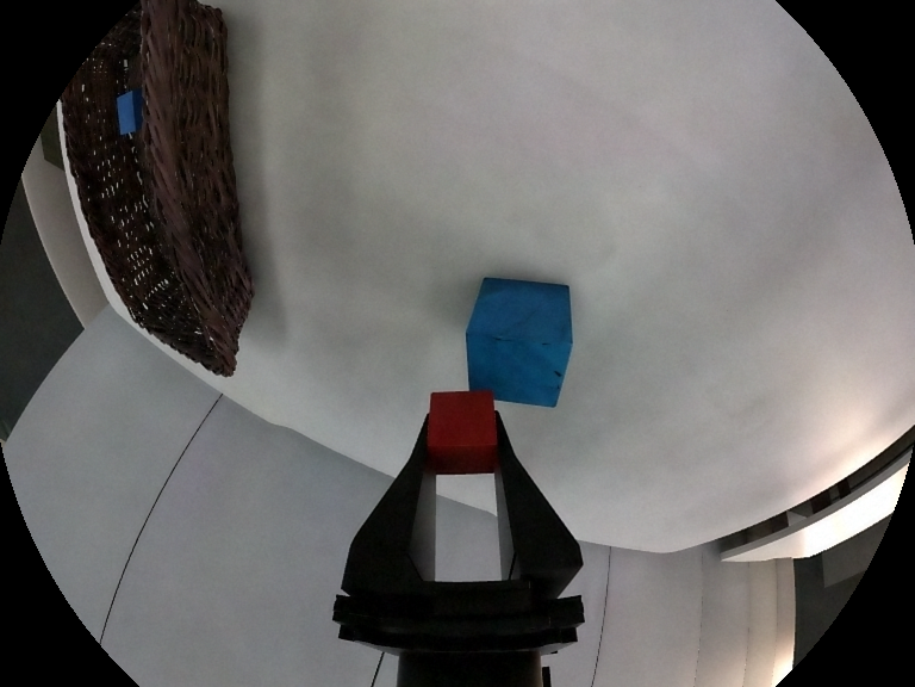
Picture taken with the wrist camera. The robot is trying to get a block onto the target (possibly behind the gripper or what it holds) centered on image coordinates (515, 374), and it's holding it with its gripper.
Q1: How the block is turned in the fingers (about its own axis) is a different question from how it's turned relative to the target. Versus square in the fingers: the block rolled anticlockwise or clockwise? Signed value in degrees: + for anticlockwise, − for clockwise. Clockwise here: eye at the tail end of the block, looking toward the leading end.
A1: 0
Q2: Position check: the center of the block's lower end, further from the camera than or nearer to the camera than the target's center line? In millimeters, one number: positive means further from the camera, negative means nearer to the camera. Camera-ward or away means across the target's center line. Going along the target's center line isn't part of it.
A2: 11.0
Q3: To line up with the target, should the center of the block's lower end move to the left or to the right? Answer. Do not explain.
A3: Right
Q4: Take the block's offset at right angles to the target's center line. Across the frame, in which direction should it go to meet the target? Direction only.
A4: right
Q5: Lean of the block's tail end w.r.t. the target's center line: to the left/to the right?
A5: Right
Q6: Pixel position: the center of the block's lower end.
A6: (463, 409)
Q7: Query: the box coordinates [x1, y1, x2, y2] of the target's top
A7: [464, 331, 573, 409]
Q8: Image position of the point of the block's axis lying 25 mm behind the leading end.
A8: (463, 454)
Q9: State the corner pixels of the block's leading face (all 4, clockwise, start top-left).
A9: (430, 391), (493, 388), (491, 424), (437, 426)
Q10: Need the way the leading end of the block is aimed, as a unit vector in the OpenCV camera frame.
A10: [0.00, -0.68, 0.73]
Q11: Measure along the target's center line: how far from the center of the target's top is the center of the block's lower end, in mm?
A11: 19.5 mm
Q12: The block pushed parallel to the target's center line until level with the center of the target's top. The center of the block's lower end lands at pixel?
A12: (471, 379)
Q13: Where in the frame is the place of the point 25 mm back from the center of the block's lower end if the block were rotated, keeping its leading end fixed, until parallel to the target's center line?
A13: (450, 453)
